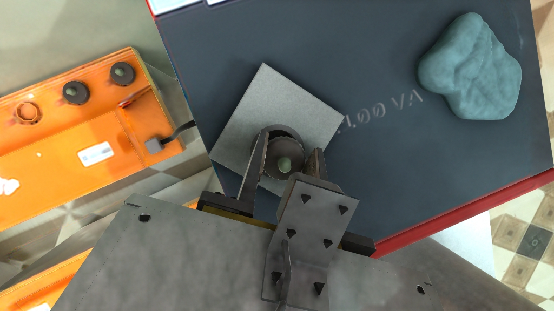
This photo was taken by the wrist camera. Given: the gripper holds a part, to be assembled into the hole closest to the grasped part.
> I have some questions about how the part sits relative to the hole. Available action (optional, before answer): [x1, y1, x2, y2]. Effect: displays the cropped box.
[240, 110, 350, 220]
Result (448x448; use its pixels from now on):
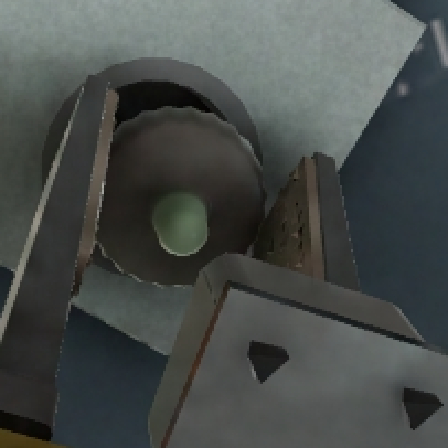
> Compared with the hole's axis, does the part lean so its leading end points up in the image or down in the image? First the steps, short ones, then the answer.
Leading end at [173, 190]
20 mm back along its center line: [182, 228]
If it were straight, that would be at [192, 207]
The difference has a component of 20.6 px down in the image
At about 5.39 px/mm, that's 20.6 / 5.39 = 3.8 mm
Its rear end leans asin(3.8 / 20) = 11° that way, so its leading end points up in the image
Answer: Up
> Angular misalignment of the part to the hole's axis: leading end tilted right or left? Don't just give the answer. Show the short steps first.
Leading end at [173, 190]
20 mm back along its center line: [182, 228]
If it were straight, that would be at [192, 207]
The difference has a component of 9.6 px left
At about 5.4 px/mm, that's 9.6 / 5.4 = 1.8 mm
Its rear end leans asin(1.8 / 20) = 5° that way, so its leading end points right
Answer: Right
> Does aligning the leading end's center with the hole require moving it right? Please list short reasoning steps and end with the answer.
Leading end at [173, 190], hole at [153, 170]
Gap along the axis ≈ 4.7 mm
Pushed straight in, it lands at [170, 187]
Its miss has a component of 16.6 px right
Scale that way ≈ 4.84 px/mm
Offset = 16.6 / 4.84 = 3.4 mm
Answer: No
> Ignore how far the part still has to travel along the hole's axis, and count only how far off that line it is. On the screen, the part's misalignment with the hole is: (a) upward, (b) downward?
(b) downward
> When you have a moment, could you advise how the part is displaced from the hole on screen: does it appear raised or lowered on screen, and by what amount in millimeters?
Lowered, 3.6 mm
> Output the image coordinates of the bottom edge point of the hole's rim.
[153, 258]
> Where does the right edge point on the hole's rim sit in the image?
[241, 168]
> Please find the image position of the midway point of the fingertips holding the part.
[188, 170]
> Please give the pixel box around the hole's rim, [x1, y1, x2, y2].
[63, 80, 241, 257]
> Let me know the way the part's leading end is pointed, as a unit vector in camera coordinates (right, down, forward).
[-0.05, -0.34, 0.94]
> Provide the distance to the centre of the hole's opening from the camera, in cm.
21.6 cm
